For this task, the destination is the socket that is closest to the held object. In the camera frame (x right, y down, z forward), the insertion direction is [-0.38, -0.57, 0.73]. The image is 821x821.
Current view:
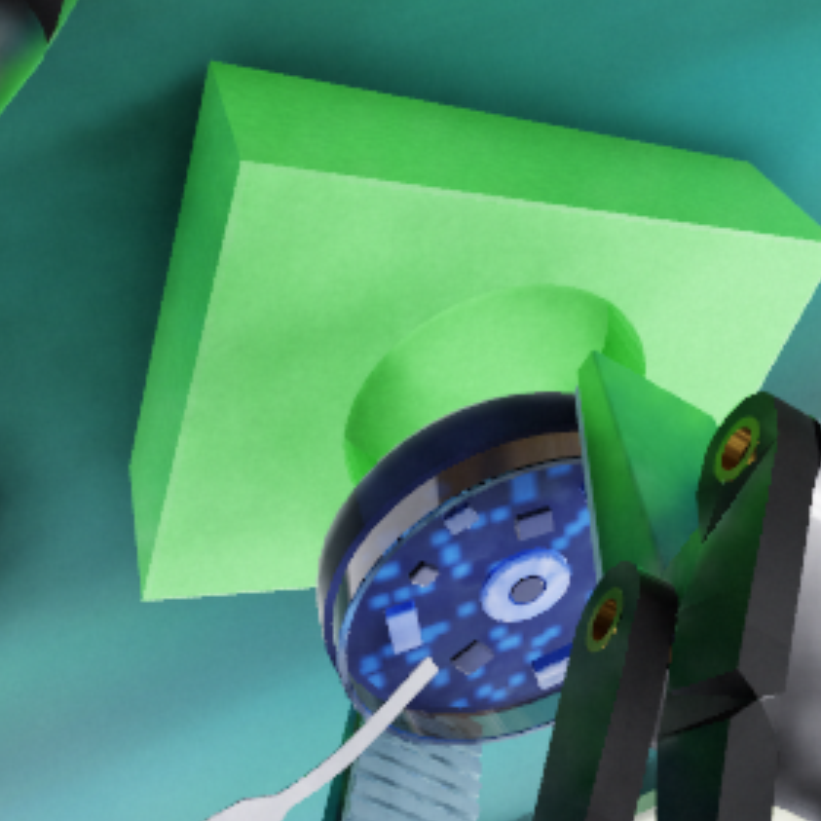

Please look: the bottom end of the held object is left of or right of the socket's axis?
left
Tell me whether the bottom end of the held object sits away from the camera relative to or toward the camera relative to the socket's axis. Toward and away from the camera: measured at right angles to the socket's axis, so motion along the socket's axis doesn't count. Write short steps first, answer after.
Leading end at (498, 524), socket at (502, 415)
Gap along the axis ≈ 33.0 mm
Pushed straight in, it lands at (442, 402)
Its miss has a component of 38.3 px toward the camera
Scale that way ≈ 3.33 px/mm
Offset = 38.3 / 3.33 = 11.5 mm
Answer: toward
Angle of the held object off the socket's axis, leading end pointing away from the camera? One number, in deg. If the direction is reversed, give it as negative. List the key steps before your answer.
If it were straight, the held object would be seen about 53° from end-on
It's seen about 48° from end-on
Its tail end leans 53 - 48 = 5° toward the camera, so its leading end points away from the camera
Answer: 5
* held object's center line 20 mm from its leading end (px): (536, 610)
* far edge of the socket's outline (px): (542, 504)
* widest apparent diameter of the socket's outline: 323 px
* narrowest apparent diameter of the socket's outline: 216 px
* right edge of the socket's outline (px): (642, 345)
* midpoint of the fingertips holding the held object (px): (523, 552)
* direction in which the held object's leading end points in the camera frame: [-0.35, -0.51, 0.79]
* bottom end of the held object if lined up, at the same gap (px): (563, 533)
